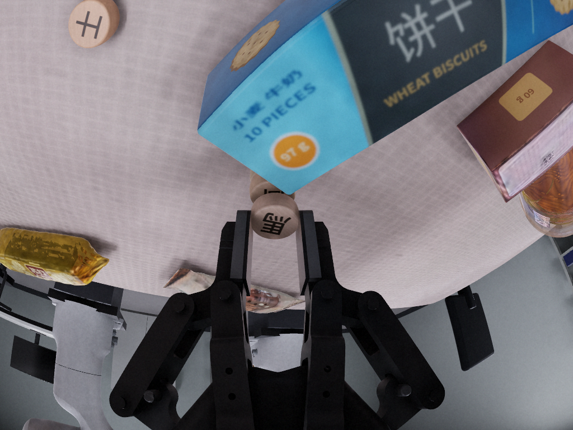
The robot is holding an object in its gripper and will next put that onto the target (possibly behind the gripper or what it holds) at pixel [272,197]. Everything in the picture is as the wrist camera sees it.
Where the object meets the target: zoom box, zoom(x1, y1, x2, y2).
zoom(210, 170, 310, 270)
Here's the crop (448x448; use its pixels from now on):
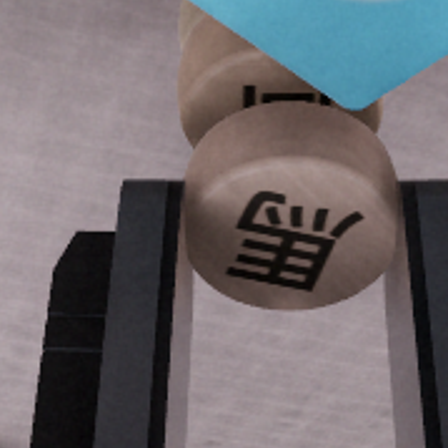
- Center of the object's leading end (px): (289, 178)
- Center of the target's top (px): (282, 121)
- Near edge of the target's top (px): (278, 49)
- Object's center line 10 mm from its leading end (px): (290, 240)
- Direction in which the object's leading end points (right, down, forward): [-0.05, -0.69, 0.72]
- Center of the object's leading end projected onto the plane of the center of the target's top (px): (287, 135)
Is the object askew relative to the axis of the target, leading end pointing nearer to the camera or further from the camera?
Further
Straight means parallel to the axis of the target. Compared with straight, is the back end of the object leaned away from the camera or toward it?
Toward the camera
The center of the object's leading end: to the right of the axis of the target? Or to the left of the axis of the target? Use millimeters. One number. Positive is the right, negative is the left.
0.5
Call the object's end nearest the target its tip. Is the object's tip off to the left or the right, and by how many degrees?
The right, 1.6°
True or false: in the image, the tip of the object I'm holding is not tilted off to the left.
True
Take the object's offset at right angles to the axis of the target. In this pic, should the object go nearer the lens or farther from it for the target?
Nearer
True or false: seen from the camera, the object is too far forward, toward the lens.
False
